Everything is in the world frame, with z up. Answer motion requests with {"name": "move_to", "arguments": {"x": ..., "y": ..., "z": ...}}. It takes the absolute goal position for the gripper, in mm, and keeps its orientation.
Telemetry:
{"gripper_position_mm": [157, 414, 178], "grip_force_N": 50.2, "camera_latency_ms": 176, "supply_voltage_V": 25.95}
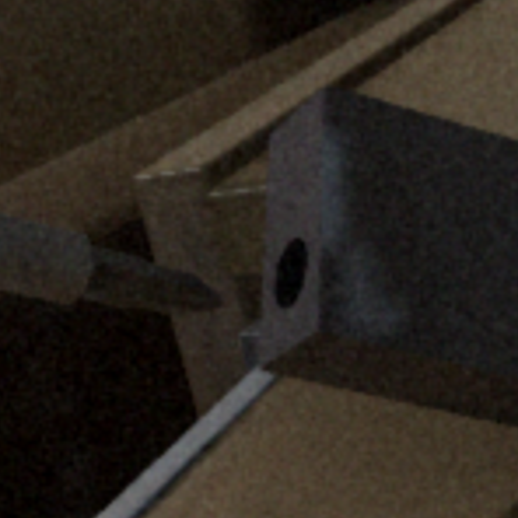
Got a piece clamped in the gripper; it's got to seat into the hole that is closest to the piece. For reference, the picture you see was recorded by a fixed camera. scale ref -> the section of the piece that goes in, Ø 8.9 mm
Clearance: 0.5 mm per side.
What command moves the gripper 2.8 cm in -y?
{"name": "move_to", "arguments": {"x": 157, "y": 386, "z": 178}}
